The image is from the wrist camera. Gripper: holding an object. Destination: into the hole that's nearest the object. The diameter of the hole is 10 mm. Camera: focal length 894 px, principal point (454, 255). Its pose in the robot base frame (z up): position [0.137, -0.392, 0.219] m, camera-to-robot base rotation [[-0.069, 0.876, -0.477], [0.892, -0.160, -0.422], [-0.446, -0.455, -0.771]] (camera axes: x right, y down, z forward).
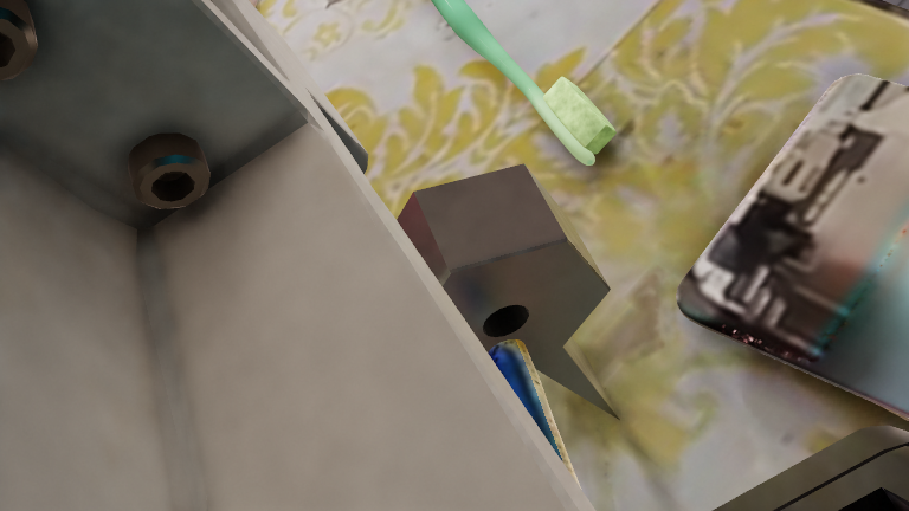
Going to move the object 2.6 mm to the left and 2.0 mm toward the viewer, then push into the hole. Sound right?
No. That move goes the wrong way. Tilt the object's tail end 3.4 deg to the right, pivoting on its leading end. Shift the object 2.6 mm to the right and 2.0 mm toward the viewer. Then push it straight in.
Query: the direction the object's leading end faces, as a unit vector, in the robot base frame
[-0.92, -0.39, -0.01]
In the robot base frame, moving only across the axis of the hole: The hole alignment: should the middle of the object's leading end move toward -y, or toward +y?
+y
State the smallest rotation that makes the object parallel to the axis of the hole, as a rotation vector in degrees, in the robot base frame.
[0, 1, 3]
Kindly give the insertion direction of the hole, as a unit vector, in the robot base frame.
[-0.90, -0.44, 0.00]
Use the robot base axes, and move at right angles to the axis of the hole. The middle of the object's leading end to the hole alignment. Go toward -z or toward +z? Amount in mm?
1.4 mm +z
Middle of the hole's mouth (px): (506, 321)
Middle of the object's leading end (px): (506, 351)
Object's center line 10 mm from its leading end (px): (522, 392)
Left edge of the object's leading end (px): (487, 358)
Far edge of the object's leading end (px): (510, 360)
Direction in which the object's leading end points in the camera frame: [-0.27, -0.74, 0.61]
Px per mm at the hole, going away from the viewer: 2.7
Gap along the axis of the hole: 5.2 mm
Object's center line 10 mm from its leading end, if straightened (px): (524, 391)
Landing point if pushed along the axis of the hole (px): (496, 331)
